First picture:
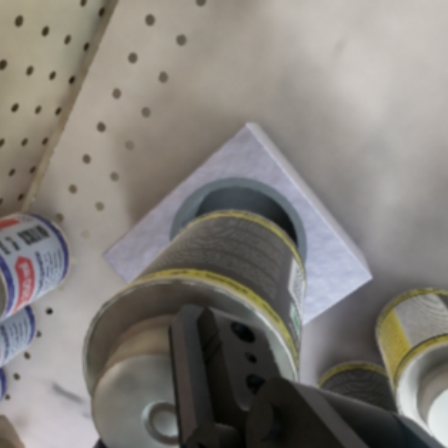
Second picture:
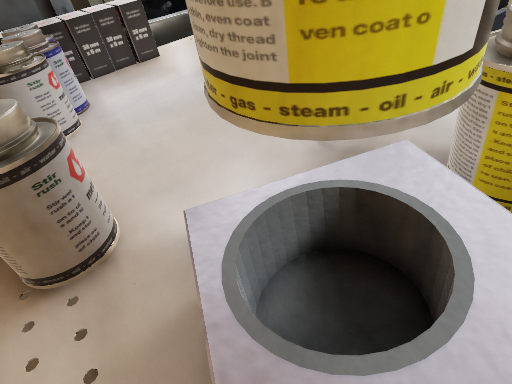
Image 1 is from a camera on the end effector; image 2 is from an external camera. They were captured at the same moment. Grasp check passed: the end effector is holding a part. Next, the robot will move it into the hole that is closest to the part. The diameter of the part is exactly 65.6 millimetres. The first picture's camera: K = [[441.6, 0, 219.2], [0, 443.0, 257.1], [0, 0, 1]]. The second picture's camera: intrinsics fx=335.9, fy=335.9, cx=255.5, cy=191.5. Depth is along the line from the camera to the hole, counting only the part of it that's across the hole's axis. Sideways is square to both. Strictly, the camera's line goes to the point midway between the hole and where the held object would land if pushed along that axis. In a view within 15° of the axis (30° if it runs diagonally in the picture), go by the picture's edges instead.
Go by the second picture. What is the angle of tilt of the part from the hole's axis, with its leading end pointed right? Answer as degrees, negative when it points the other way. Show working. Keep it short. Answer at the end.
Leading end at [331, 71]
10 mm back along its center line: [331, 29]
If it were straight, that would be at [329, 29]
The difference has a component of 2.0 px right
At about 4.35 px/mm, that's 2.0 / 4.35 = 0.5 mm
Its back end leans asin(0.5 / 10) = 3° that way, so its leading end points left
=> -3
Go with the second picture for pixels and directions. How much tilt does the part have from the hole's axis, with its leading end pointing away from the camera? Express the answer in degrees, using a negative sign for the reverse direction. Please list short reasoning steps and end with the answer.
If it were straight, the part would be seen about 70° from end-on
It's seen about 68° from end-on
Its back end leans 70 - 68 = 2° closer to the camera, so its leading end points farther from the camera
=> 2
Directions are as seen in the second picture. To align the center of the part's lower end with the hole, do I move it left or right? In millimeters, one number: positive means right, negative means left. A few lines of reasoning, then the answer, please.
Leading end at [331, 71], hole at [336, 251]
Gap along the axis ≈ 60.1 mm
Pushed straight in, it lands at [337, 233]
Its miss has a component of 2.1 px right
Scale that way ≈ 2.88 px/mm
Offset = 2.1 / 2.88 = 0.7 mm
=> -0.7
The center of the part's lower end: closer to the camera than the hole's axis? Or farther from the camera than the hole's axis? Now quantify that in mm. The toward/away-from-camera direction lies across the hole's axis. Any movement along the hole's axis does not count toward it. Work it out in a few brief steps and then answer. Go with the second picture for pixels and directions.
The second picture: leading end at [331, 71], hole at [336, 251]
The first picture: leading end at [233, 279], hole at [236, 247]
Let g be the gap along the axis, d the offset away from the second picture's camera, and s the offset to the right in the second picture
s ≈ 0.7 mm
In the second picture it looks 45.5 mm out along the axis: 0.65 g + 0.76 d = 45.5
In the first picture it looks 13.1 mm out along the axis: 0.3 g - 0.68 d + 0.67 s = 13.1
Solving: g = 60.5 mm, d = 8.1 mm
=> 8.1 mm farther
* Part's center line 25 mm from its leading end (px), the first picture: [222, 302]
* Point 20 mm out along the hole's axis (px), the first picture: [230, 257]
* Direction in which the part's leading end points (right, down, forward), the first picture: [0.21, -0.33, 0.92]
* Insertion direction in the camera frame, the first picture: [0.19, -0.28, 0.94]
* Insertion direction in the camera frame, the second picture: [0.18, 0.77, 0.61]
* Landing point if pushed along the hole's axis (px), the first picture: [250, 245]
